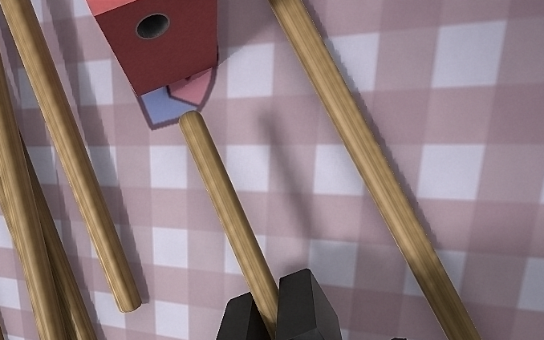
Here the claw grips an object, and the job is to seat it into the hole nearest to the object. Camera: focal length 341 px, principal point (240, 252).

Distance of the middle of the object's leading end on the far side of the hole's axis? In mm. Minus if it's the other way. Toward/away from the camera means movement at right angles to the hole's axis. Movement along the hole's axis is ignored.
3.3

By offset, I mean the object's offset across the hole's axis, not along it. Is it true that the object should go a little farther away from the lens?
No

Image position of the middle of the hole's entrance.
(152, 26)

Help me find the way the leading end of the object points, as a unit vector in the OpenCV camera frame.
[-0.40, -0.91, -0.08]

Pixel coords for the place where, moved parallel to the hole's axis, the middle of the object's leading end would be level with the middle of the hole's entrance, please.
(155, 37)

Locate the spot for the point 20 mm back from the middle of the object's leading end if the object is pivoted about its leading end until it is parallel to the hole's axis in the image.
(226, 203)

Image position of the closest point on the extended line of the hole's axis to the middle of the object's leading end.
(187, 108)
